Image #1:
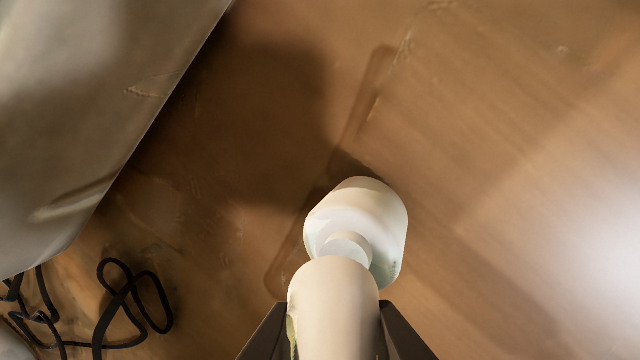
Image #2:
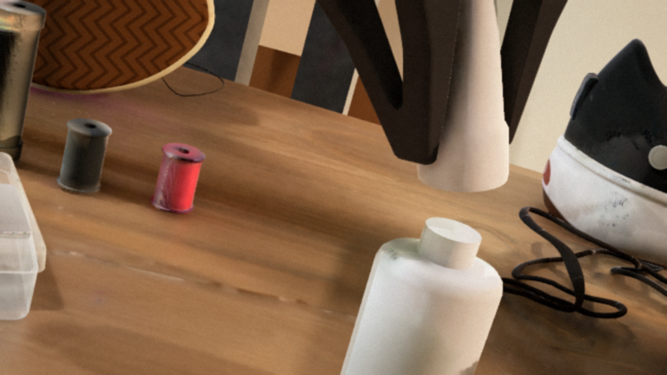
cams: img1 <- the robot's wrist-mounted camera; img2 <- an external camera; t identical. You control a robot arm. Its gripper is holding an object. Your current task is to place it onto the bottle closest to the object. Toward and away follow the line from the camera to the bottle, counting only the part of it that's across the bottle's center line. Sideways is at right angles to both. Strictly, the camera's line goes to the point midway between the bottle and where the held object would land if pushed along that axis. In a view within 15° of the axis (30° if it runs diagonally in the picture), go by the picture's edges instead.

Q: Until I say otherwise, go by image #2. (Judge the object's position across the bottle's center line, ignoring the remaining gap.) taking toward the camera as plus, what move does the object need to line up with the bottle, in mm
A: +1.6 mm

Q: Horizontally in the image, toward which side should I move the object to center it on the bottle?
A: The right.

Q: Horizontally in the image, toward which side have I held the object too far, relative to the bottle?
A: The left.

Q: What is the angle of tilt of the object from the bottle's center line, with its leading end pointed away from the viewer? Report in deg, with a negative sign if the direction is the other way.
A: 4
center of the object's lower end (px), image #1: (333,292)
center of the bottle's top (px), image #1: (342,262)
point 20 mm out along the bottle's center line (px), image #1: (326,293)
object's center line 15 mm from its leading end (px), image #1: (332,330)
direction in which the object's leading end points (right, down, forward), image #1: [0.03, -0.34, 0.94]
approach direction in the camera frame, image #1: [0.26, -0.20, 0.94]
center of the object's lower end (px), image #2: (462,177)
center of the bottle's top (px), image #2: (453,229)
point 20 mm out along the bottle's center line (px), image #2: (476,161)
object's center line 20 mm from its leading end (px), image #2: (465,104)
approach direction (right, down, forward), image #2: [-0.26, 0.91, 0.33]
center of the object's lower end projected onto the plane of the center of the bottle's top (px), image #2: (446,225)
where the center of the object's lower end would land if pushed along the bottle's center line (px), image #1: (343,271)

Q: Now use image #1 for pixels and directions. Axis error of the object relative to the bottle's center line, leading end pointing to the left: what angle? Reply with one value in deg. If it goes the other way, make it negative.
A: 15
